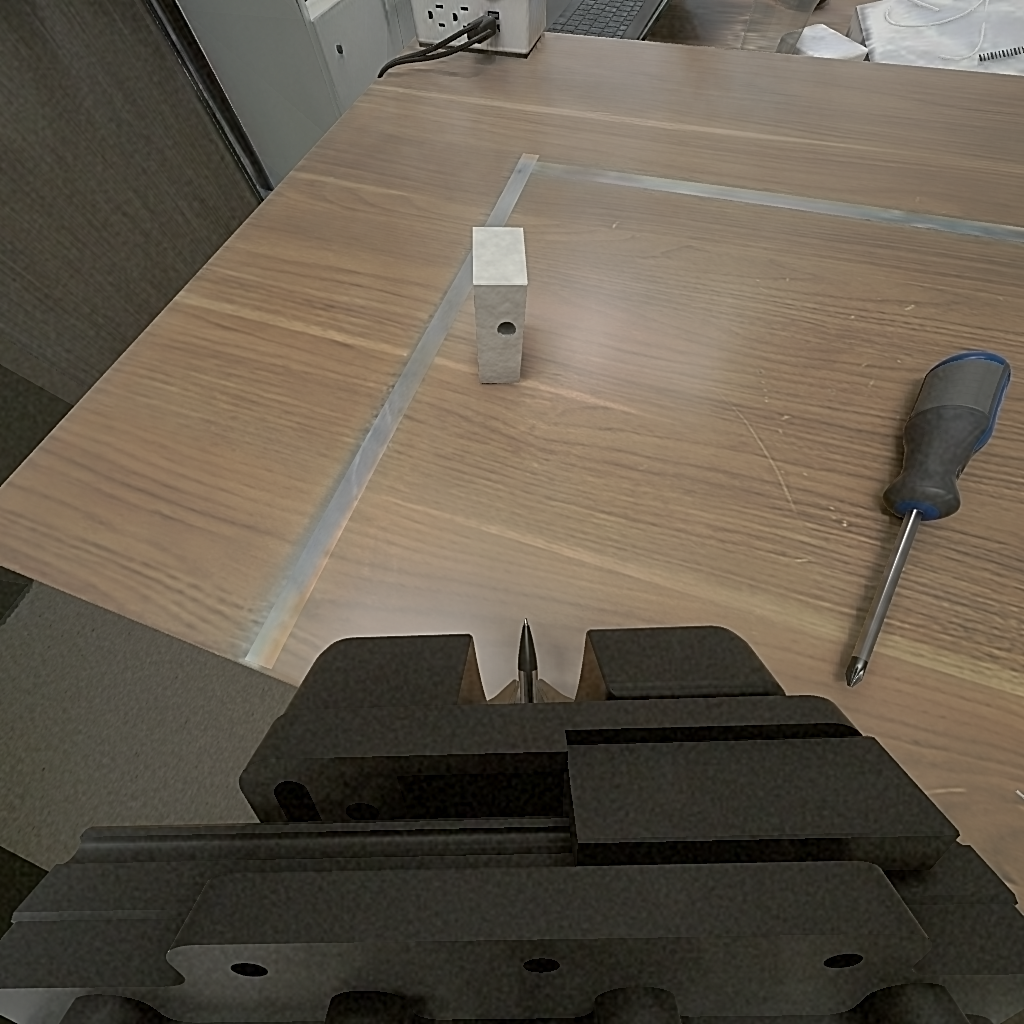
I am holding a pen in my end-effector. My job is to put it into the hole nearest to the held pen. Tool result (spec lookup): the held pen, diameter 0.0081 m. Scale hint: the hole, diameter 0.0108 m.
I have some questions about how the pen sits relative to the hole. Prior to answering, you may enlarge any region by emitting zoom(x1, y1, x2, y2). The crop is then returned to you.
zoom(220, 270, 760, 810)
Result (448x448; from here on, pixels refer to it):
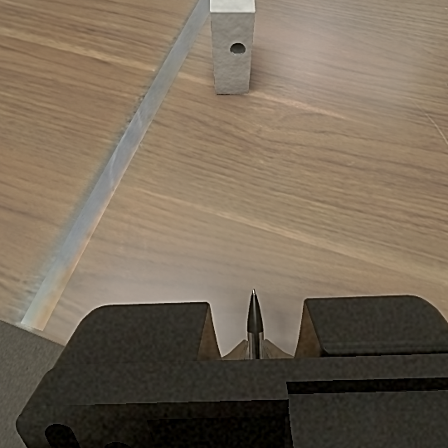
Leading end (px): (253, 288)
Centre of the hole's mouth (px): (237, 49)
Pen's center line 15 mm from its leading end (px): (254, 320)
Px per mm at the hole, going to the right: 1.4
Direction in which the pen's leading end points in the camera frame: [-0.04, -0.99, 0.10]
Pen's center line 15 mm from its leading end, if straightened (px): (255, 321)
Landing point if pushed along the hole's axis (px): (240, 46)

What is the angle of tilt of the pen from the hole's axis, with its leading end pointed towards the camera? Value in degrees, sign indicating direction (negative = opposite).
+16

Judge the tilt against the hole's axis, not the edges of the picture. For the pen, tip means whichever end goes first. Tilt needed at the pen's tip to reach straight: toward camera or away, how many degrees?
Away, 16°

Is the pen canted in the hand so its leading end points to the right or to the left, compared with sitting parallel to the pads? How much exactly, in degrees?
0°

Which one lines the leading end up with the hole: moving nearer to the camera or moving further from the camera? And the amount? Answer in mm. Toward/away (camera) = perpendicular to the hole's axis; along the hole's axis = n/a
2.6 mm further
